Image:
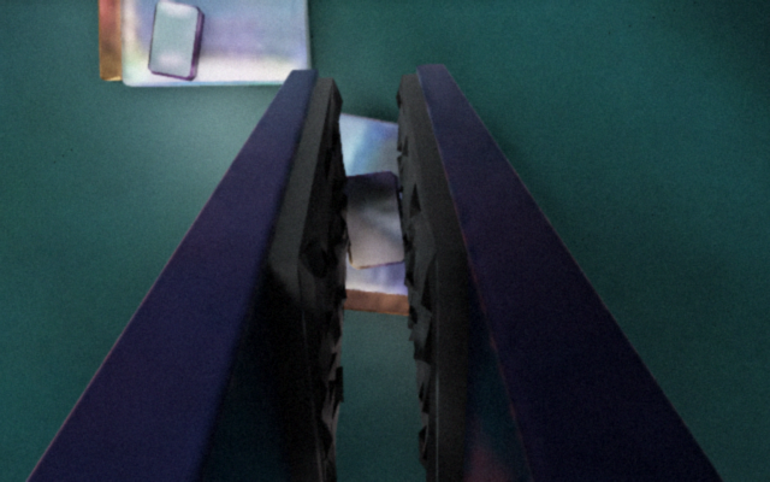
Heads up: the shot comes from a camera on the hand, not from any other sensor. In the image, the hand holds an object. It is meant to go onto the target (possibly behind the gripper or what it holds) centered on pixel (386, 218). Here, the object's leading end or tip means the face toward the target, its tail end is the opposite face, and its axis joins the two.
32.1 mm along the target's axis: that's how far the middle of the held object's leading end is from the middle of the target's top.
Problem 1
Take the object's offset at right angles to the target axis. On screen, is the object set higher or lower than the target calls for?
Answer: higher

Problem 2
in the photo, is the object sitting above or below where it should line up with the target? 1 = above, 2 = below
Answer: 1
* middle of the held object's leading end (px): x=373, y=219
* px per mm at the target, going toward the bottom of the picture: 5.1
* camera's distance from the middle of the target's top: 12.9 cm
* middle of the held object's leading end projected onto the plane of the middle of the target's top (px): x=375, y=203
